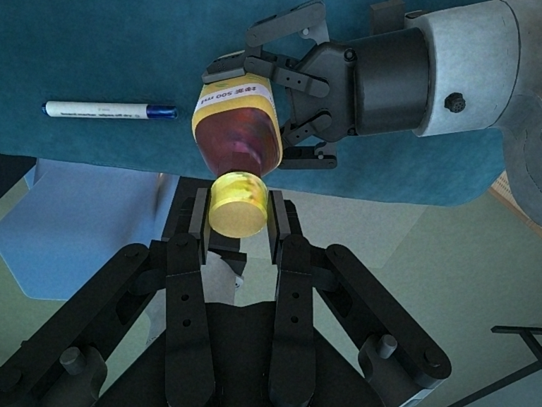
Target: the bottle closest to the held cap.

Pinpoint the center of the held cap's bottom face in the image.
(239, 194)
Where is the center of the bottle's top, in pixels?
(238, 187)
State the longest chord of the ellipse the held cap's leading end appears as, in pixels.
56
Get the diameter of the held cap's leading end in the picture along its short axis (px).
43
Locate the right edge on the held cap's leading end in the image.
(267, 194)
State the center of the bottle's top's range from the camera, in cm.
17.1 cm
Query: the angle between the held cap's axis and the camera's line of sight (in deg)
39
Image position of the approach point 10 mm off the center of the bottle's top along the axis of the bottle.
(238, 198)
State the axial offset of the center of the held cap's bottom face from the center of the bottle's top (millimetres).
4.3
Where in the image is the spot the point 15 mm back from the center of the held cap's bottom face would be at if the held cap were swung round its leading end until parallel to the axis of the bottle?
(238, 210)
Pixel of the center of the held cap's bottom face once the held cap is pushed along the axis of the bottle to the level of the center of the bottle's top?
(239, 189)
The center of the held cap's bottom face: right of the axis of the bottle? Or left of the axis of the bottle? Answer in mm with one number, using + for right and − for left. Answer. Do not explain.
0.4
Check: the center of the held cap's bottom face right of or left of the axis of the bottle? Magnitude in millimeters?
0.4 mm right
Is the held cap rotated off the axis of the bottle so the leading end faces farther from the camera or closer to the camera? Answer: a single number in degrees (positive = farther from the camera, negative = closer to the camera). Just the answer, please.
0
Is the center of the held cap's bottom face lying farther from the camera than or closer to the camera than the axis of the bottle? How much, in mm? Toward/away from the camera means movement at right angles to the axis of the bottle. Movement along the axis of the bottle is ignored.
1.6 mm farther
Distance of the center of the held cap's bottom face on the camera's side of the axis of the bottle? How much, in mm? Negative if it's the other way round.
-1.6
